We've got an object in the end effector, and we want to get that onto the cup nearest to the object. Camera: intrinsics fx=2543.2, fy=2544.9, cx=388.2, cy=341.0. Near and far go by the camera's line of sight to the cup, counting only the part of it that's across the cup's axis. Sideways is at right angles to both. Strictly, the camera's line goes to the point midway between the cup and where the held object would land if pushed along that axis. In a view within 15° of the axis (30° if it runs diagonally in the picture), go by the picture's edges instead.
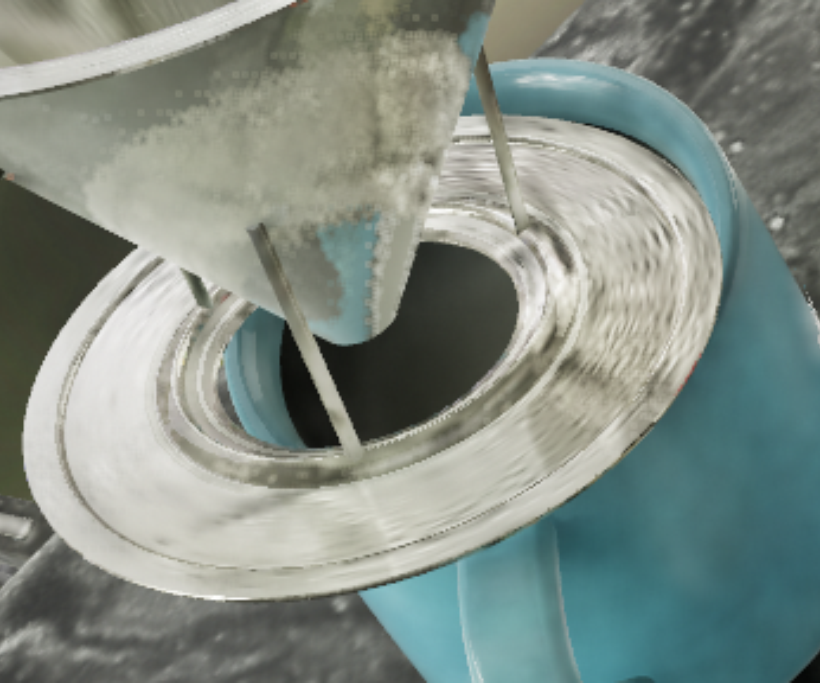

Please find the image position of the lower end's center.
(367,344)
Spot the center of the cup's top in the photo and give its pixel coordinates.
(470,270)
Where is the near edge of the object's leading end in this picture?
(508,544)
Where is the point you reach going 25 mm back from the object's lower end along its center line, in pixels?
(310,200)
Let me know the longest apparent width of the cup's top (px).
553
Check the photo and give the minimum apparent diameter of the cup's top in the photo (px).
409
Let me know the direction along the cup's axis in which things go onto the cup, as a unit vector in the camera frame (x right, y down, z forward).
[0.38, 0.55, 0.75]
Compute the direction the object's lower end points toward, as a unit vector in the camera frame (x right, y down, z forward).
[0.29, 0.75, 0.59]
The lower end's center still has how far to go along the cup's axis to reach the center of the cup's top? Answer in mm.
20.0 mm
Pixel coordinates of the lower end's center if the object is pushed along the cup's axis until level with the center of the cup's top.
(422,421)
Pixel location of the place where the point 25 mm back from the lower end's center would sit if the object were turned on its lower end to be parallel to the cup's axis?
(293,238)
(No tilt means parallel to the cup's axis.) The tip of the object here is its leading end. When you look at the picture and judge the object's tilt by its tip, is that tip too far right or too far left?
The tip is too far left.
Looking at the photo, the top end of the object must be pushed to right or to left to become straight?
left
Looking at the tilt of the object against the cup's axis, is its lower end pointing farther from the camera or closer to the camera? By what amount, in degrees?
12° closer
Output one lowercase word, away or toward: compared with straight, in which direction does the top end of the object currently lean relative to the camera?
away
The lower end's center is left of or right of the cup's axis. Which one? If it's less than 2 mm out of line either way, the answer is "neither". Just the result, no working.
Left
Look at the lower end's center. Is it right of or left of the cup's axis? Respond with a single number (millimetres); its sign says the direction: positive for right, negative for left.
-17.9
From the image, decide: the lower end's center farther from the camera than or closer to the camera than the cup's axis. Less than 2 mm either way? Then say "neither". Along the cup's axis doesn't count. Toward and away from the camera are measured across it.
Closer
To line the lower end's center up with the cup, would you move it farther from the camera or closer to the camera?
Farther
